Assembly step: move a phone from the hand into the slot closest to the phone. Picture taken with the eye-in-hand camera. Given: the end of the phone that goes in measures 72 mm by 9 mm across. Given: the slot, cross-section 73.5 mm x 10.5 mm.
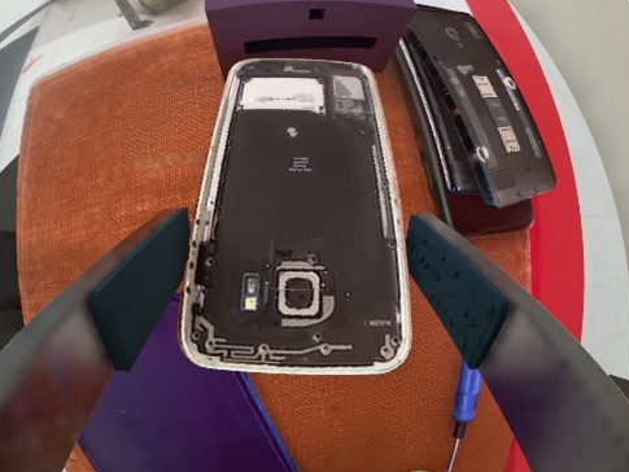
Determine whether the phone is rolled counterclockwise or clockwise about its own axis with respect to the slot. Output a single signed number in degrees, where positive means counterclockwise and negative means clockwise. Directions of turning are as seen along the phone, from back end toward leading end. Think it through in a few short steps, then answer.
Across its leading end, its midline runs from (243,64) to (361,69)
Matched to the slot, that would run from (243,63) to (360,70)
So it's rolled about 1° counterclockwise
So: +1
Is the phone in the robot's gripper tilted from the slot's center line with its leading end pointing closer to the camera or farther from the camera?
farther
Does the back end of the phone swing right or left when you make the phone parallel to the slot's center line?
right
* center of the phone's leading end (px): (302,64)
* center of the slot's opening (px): (312,42)
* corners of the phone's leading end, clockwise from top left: (243,57), (362,63), (359,76), (244,71)
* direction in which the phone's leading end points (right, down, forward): [0.03, -0.95, 0.32]
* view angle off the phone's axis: 33°
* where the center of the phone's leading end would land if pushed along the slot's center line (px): (297,43)
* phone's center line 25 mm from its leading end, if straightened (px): (310,103)
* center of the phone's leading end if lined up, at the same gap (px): (317,63)
